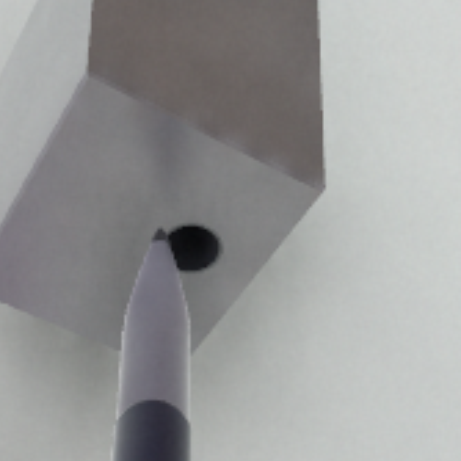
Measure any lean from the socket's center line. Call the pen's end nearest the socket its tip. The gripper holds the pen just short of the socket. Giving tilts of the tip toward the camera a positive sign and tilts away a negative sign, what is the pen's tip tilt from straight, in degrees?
-11.0°
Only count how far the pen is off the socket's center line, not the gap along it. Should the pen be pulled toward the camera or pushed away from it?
pushed
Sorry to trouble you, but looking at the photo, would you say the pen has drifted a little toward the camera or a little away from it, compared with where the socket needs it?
toward
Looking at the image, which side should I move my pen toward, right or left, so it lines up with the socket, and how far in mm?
Right, 4.1 mm
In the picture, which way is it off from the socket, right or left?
left
